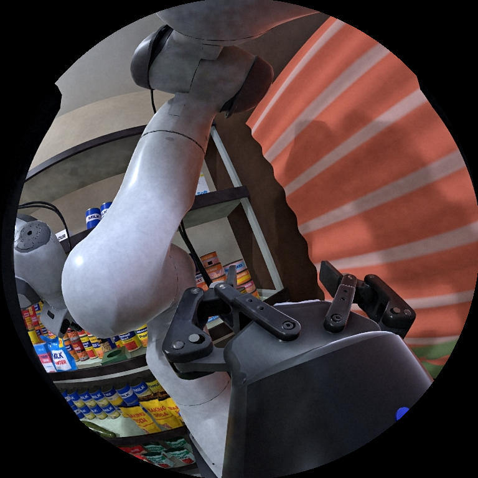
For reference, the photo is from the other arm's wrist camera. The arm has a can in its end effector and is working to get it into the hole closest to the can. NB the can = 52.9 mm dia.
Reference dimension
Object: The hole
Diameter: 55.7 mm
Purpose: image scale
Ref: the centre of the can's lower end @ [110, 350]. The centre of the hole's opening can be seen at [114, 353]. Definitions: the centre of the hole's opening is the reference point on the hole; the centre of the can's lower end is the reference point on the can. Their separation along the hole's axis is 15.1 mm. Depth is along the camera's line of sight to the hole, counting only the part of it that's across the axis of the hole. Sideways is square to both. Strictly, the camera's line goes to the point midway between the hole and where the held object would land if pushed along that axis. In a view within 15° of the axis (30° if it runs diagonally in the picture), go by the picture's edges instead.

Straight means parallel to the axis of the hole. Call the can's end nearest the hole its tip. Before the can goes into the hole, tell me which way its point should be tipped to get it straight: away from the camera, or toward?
Away
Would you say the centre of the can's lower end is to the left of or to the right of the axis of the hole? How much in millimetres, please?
Hard to tell from this view: probably between 18.0 mm left and 3.0 mm left. I'd look again from closer, or from another side.
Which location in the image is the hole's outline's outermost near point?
[115, 355]
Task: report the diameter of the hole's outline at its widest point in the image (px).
16 px
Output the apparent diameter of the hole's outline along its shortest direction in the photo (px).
5 px
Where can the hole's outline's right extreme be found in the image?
[121, 350]
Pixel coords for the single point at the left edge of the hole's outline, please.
[106, 356]
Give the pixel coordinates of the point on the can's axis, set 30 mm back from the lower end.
[106, 340]
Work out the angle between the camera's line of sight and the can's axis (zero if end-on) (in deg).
84 deg
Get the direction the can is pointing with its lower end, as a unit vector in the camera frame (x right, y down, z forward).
[0.45, 0.88, -0.17]
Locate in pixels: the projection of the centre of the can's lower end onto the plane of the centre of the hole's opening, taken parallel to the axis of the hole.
[113, 354]
